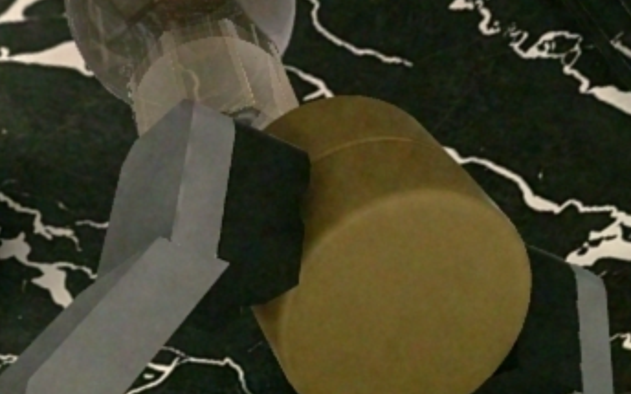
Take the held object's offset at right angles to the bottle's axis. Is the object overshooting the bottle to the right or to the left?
right
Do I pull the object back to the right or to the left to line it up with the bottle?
left
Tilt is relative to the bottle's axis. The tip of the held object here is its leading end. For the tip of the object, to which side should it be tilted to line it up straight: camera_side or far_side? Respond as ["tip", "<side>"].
["tip", "camera_side"]
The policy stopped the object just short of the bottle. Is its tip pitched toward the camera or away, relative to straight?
Its tip is pitched away from the camera.
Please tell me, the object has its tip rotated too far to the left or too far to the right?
Too far to the left.
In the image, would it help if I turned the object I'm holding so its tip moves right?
Yes
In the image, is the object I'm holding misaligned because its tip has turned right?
No
